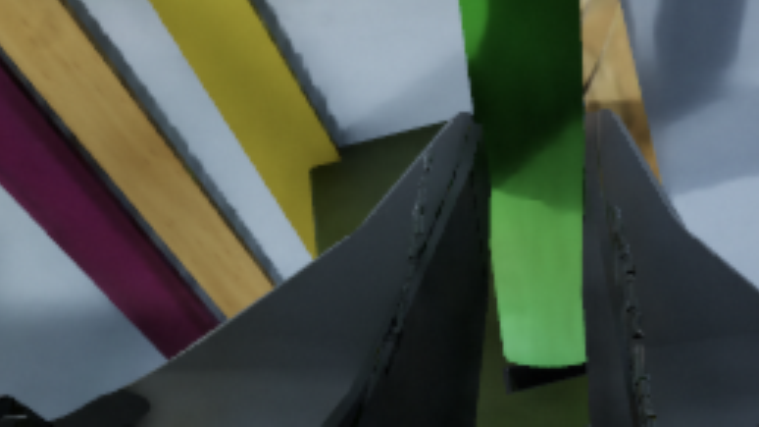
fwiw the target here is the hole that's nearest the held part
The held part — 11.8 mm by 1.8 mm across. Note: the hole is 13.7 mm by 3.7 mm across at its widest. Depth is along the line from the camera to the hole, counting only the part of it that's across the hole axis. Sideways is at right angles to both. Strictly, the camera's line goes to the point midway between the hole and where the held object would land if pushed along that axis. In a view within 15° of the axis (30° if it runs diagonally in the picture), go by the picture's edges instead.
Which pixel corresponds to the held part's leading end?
(549, 360)

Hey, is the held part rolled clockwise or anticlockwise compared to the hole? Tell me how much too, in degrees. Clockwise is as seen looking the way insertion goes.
11° clockwise

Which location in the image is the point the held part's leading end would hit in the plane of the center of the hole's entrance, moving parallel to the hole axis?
(553, 371)

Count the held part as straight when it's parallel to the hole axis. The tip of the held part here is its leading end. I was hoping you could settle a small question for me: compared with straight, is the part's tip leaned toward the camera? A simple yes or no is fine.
No

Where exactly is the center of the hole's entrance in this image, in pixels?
(557, 368)

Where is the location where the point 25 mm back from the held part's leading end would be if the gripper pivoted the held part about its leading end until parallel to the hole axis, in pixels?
(514, 280)

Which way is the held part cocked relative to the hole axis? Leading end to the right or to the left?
left

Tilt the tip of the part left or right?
Right

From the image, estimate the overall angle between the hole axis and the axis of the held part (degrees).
9
